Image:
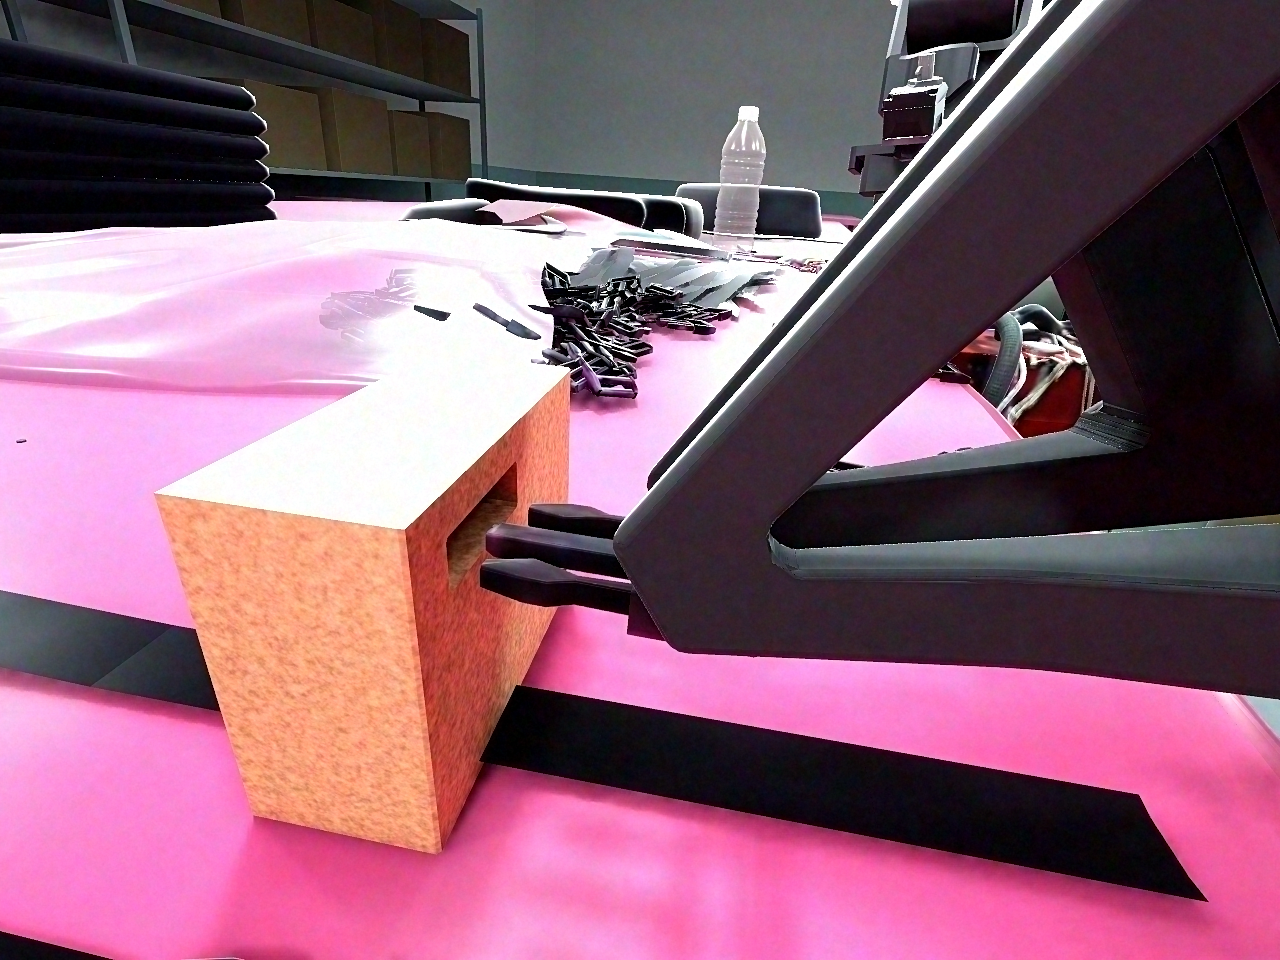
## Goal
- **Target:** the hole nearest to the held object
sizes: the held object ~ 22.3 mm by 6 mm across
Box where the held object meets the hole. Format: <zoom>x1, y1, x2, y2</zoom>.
<zoom>370, 380, 760, 770</zoom>
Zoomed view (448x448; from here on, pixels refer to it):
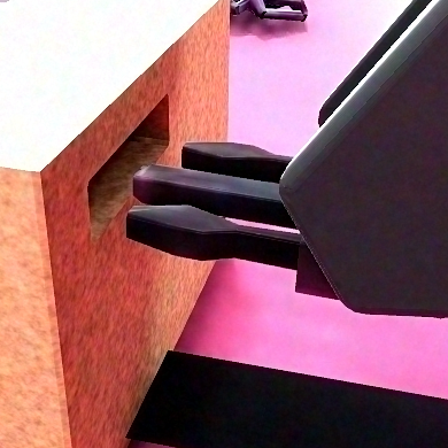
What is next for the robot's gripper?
Twist the held object 3 deg counterclockwise, as seen from its tail end. Move the held object 2 mm up in the image and 6 mm away from the camera. Then slide it straight in.
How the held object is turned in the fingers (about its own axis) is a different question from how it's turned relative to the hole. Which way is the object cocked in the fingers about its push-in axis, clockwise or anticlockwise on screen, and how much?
anticlockwise, 6°
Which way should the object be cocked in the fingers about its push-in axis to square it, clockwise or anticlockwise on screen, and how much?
clockwise, 6°
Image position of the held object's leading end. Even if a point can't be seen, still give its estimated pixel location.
[138, 181]
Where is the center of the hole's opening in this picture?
[134, 161]
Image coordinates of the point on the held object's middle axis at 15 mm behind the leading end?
[268, 203]
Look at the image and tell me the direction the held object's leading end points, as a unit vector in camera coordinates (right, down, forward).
[-0.98, -0.15, 0.12]
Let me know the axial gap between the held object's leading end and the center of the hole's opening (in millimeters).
3 mm
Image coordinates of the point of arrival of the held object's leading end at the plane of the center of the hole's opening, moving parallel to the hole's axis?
[113, 178]
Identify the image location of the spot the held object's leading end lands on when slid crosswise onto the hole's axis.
[157, 164]
